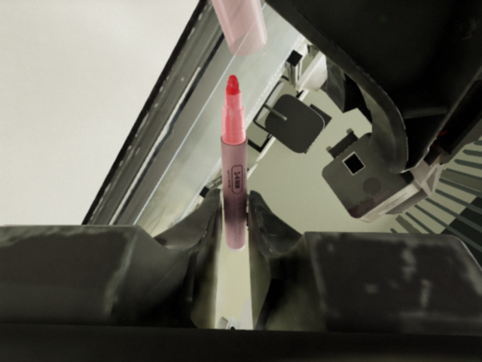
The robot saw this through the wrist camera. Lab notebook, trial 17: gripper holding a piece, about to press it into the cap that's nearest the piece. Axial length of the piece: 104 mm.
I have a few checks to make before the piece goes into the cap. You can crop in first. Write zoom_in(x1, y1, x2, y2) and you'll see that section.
zoom_in(160, 10, 310, 160)
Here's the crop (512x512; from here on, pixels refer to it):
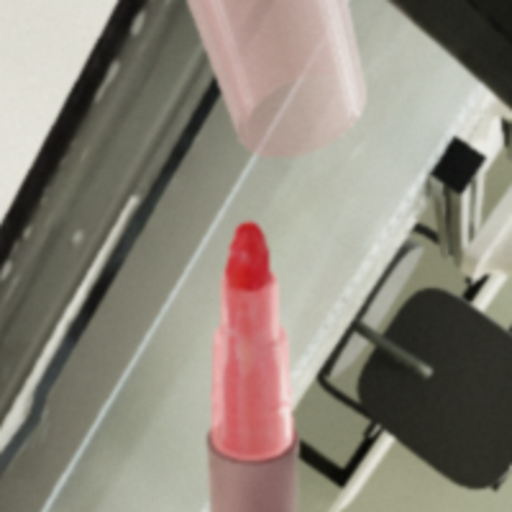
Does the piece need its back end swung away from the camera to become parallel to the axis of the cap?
Yes
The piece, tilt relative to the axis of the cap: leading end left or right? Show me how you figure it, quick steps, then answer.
Leading end at (249, 222)
30 mm back along its center line: (253, 462)
If it were straight, that would be at (320, 408)
The difference has a component of 76.8 px left
At about 7.9 px/mm, that's 76.8 / 7.9 = 9.7 mm
Its back end leans asin(9.7 / 30) = 19° that way, so its leading end points right
=> Right
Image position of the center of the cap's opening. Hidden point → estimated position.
(301, 112)
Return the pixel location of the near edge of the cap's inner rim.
(313, 146)
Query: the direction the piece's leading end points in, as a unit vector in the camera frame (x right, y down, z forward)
[0.00, -0.73, -0.69]
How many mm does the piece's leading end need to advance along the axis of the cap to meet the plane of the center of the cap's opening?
8.5 mm
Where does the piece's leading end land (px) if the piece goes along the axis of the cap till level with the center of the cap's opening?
(222, 151)
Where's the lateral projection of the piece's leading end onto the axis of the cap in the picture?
(322, 187)
